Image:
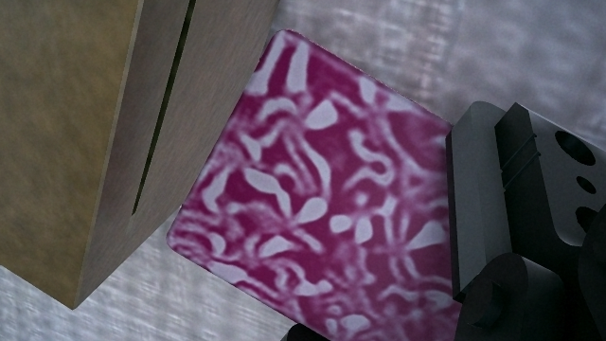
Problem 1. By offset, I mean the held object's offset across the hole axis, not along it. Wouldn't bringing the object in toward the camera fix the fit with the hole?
Yes
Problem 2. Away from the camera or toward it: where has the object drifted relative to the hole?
Away from it
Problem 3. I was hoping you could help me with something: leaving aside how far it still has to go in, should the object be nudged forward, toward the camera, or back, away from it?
forward
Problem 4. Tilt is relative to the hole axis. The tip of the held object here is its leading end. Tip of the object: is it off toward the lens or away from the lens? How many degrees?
Toward the lens, 12°
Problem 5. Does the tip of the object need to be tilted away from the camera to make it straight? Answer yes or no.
yes
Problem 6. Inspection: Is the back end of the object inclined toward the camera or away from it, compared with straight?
The back end is inclined 12° away from the camera.
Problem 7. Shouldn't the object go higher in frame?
Yes
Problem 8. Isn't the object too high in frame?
No
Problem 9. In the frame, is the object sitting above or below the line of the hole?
Below
